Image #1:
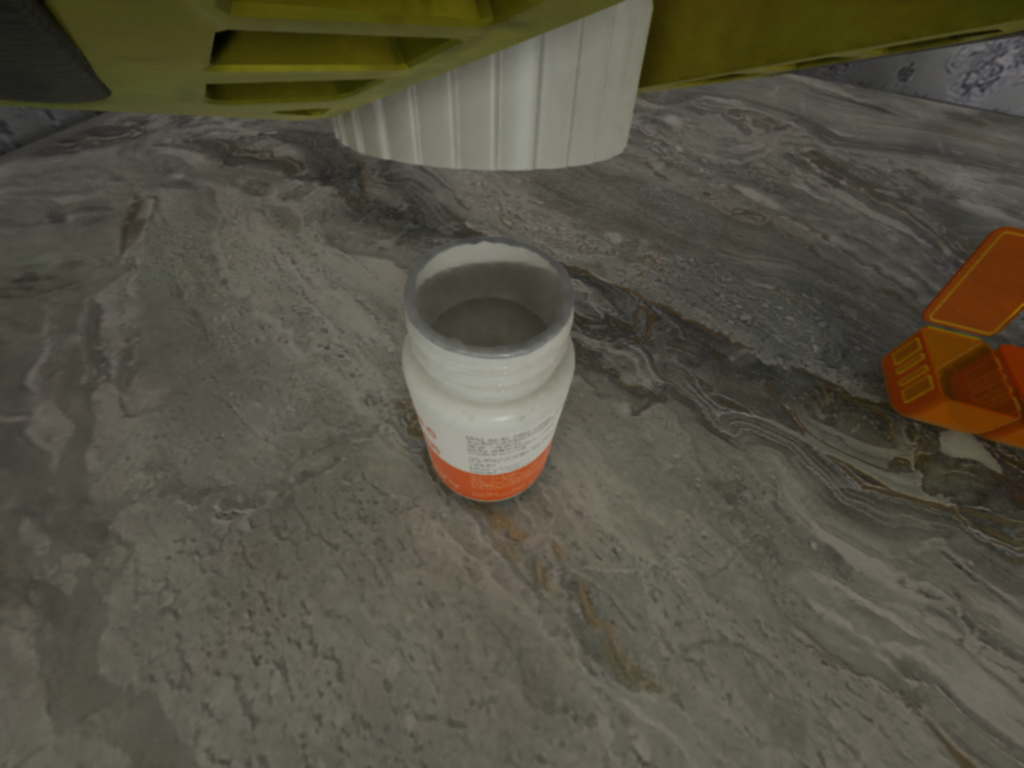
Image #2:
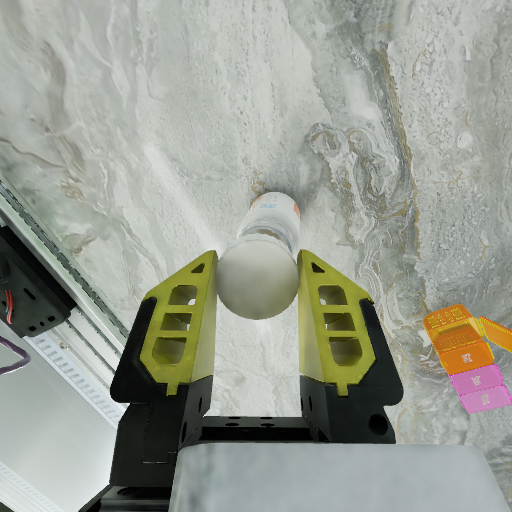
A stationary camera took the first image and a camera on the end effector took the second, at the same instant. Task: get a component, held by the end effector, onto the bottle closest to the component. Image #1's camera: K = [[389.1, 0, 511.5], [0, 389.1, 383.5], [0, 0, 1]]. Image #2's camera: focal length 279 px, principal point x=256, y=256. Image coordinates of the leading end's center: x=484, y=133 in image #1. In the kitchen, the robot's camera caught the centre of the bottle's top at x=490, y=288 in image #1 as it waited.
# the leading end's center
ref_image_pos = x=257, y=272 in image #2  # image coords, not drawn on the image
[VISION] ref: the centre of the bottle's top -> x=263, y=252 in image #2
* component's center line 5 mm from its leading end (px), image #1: x=484, y=91
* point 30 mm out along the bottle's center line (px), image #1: x=490, y=129
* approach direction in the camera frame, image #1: [-0.05, 0.55, 0.83]
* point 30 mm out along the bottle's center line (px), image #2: x=256, y=276
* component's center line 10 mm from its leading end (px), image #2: x=257, y=278
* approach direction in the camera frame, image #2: [0.15, -0.42, 0.89]
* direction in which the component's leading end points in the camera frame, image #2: [0.00, -0.24, 0.97]
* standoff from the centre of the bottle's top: 28.7 mm
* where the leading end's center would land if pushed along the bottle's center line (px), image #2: x=263, y=250
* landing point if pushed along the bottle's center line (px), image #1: x=485, y=282
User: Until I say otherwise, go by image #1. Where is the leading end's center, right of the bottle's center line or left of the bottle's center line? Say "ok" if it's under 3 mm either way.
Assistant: ok
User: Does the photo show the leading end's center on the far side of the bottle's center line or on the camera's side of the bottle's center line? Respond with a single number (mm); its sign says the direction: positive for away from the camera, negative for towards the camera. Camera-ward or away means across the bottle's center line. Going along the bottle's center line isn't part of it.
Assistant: 1.7
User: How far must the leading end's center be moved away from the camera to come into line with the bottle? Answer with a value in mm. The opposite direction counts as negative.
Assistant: -1.7
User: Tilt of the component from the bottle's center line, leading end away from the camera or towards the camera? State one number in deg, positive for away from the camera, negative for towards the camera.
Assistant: -14
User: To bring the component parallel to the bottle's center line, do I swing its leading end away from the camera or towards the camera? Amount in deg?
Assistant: 14 degrees away
